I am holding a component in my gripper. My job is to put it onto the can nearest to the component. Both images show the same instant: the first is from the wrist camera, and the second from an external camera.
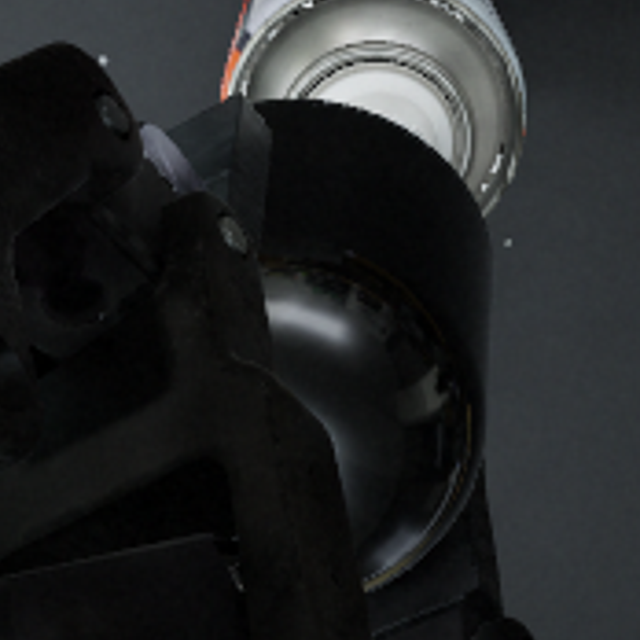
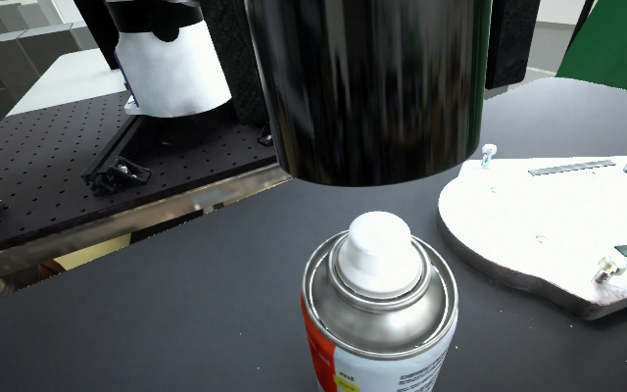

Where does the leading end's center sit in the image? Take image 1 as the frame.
[304, 270]
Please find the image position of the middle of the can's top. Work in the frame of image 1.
[378, 169]
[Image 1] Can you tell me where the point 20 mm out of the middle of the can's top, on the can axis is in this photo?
[383, 215]
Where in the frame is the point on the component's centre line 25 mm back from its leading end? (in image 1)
[282, 371]
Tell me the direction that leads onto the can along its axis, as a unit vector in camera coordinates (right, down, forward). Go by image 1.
[0.05, -0.39, 0.92]
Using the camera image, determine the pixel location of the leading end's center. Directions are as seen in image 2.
[371, 141]
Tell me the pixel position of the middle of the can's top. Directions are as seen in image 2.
[379, 229]
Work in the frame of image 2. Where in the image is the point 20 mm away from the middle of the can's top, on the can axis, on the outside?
[382, 172]
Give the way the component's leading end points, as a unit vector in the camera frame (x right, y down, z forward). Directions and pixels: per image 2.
[0.16, 0.86, 0.49]
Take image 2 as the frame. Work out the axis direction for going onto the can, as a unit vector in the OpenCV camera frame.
[0.09, 0.78, 0.62]
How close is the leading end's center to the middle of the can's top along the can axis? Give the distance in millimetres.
21 mm
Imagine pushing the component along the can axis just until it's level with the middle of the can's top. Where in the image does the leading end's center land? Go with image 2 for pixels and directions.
[369, 200]
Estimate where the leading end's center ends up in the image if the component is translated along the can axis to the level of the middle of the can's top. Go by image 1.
[307, 218]
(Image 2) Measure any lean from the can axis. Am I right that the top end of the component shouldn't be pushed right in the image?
No
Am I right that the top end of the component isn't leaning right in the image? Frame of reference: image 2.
Yes
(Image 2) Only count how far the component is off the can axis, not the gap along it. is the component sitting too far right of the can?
no
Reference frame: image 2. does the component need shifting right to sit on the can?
yes
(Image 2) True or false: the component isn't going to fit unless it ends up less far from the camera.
True
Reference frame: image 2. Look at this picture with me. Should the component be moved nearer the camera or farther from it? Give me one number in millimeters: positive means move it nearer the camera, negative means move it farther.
+13 mm
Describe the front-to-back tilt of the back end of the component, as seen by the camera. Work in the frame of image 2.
Leaning away from the camera
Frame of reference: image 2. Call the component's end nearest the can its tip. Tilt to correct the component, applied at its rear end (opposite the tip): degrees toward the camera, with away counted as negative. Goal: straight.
8°
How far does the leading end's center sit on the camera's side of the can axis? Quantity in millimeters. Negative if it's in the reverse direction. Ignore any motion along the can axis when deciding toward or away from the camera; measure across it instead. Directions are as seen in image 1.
-8
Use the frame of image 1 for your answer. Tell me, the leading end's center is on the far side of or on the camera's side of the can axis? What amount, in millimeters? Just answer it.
far side, 8 mm
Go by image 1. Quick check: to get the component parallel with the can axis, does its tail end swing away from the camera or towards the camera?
towards
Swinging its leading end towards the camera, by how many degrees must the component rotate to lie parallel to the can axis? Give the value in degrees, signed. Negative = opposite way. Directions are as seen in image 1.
-8
